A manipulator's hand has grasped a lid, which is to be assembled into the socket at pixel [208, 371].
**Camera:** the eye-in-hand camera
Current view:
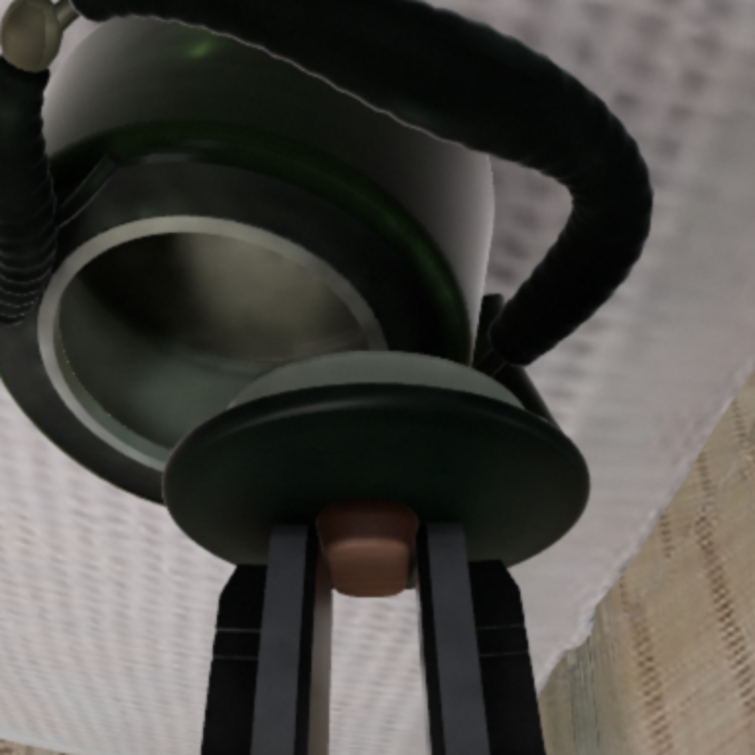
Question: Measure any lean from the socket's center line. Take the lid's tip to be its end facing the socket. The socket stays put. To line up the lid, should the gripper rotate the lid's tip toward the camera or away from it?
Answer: Rotate the tip 10.5° away from the camera.
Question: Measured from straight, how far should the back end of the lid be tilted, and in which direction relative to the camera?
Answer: 10.5°, toward the camera
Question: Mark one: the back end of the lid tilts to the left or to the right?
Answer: right
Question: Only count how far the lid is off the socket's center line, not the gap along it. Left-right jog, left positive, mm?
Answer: 27.5 mm
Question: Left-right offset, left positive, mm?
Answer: -27.5 mm
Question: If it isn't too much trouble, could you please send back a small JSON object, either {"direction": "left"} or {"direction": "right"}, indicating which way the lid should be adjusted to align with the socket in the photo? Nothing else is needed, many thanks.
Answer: {"direction": "left"}
